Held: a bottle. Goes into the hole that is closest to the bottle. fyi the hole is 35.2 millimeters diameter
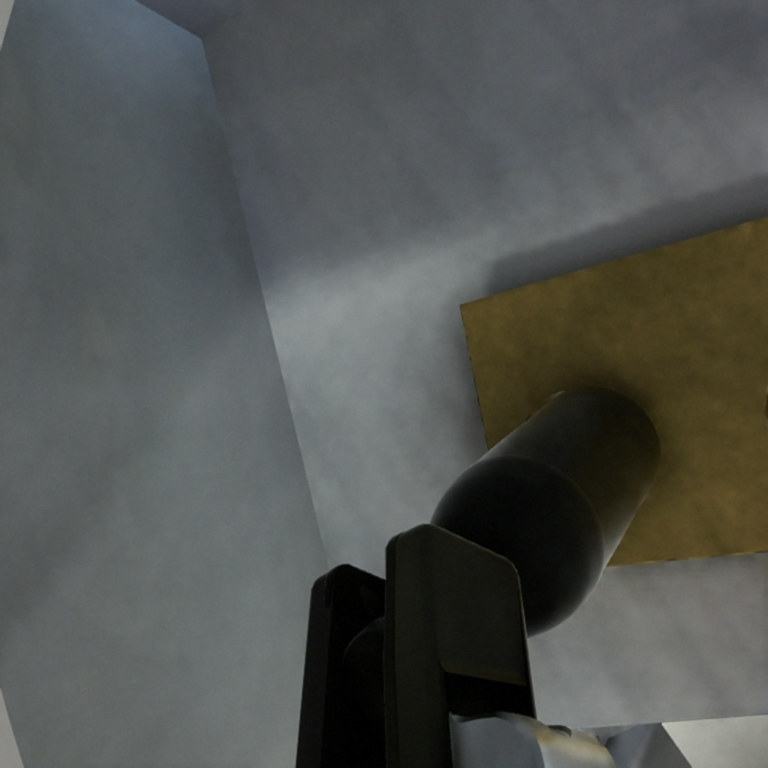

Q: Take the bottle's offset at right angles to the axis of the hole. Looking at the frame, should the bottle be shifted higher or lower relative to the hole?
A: Lower
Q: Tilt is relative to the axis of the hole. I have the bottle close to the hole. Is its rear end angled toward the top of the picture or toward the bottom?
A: Bottom
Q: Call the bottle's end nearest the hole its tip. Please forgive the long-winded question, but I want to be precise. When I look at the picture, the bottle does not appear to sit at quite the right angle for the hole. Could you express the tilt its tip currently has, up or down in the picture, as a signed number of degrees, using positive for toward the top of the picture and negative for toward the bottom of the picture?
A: +14°
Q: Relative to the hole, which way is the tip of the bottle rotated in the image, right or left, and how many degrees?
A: Right, 2 degrees
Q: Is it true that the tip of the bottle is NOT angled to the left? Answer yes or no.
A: yes
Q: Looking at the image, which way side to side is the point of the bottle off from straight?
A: Right
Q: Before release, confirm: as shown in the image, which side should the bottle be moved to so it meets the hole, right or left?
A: Left
